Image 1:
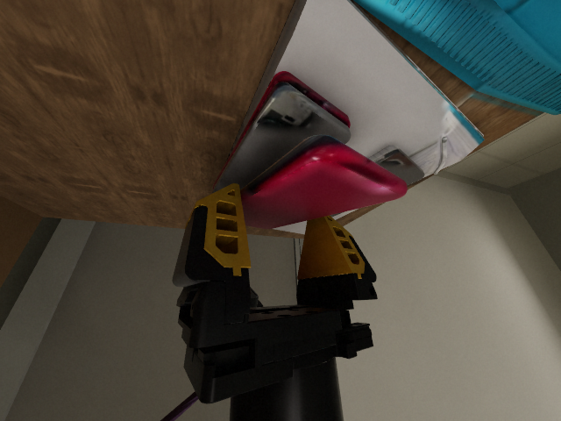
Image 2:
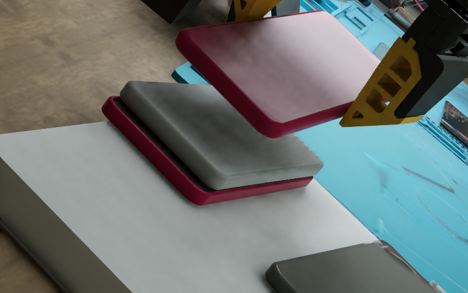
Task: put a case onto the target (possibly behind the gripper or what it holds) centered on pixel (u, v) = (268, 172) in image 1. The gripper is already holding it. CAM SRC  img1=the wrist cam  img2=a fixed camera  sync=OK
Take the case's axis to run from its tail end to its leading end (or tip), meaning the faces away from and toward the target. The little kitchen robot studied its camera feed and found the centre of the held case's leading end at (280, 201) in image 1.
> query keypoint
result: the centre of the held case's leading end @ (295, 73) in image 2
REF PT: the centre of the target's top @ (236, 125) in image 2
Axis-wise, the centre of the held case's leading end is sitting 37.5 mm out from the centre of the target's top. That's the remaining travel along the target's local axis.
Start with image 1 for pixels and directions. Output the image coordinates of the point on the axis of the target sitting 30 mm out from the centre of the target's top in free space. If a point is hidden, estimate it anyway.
(268, 200)

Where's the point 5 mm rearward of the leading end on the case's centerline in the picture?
(279, 207)

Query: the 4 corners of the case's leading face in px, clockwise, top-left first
(211, 211), (318, 124), (410, 181), (269, 222)

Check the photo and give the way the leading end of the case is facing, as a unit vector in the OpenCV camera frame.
[0.07, -0.96, 0.28]

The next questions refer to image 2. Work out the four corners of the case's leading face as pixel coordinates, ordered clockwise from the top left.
(166, 42), (317, 19), (401, 99), (266, 143)

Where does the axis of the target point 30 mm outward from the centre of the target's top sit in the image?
(272, 81)

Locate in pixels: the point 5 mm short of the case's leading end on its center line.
(300, 66)

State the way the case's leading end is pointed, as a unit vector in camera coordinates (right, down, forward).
[-0.53, 0.70, 0.47]

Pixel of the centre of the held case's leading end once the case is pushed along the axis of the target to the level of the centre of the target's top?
(250, 127)

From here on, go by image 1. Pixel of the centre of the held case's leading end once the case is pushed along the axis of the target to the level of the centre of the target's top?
(279, 163)

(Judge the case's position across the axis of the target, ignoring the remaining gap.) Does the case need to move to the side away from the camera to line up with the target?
Yes

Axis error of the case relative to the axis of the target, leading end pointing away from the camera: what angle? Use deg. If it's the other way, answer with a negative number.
-10

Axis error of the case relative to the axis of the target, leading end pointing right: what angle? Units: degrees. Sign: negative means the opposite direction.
5

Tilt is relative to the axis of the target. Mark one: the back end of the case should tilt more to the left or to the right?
right

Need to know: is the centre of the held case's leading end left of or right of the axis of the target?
right

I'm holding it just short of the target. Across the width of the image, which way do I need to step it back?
To the left.

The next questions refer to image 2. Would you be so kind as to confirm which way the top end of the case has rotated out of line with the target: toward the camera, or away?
Toward
